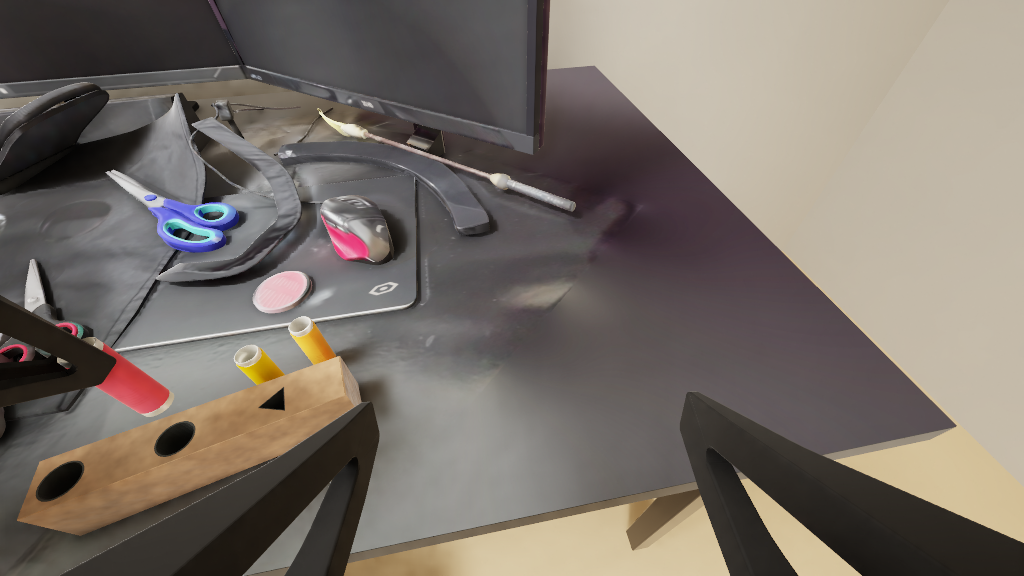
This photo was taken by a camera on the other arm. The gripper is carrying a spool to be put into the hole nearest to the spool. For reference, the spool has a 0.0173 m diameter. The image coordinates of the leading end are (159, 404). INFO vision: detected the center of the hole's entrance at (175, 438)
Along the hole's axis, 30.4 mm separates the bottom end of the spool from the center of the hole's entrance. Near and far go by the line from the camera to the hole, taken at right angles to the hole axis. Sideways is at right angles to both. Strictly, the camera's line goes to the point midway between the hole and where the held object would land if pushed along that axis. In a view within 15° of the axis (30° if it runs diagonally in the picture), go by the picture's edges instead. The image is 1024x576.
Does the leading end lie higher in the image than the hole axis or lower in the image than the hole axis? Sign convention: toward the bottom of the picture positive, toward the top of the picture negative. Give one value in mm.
-10.4
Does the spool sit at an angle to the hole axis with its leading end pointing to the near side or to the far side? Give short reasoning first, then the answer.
If it were straight, the spool would be seen about 49° from end-on
It's seen about 52° from end-on
Its back end leans 52 - 49 = 3° to the far side, so its leading end points to the near side
Final answer: near side
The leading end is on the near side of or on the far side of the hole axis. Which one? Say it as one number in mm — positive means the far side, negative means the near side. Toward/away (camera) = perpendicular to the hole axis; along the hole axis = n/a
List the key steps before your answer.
Leading end at (159, 404), hole at (175, 438)
Gap along the axis ≈ 30.4 mm
Pushed straight in, it lands at (190, 424)
Its miss has a component of 1.2 px to the near side
Scale that way ≈ 1.15 px/mm
Offset = 1.2 / 1.15 = 1.0 mm
Final answer: -1.0
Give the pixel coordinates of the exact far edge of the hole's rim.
(164, 431)
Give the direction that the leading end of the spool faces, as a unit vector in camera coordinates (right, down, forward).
[0.07, 0.70, 0.71]
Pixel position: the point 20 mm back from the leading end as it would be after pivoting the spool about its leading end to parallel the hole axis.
(134, 388)
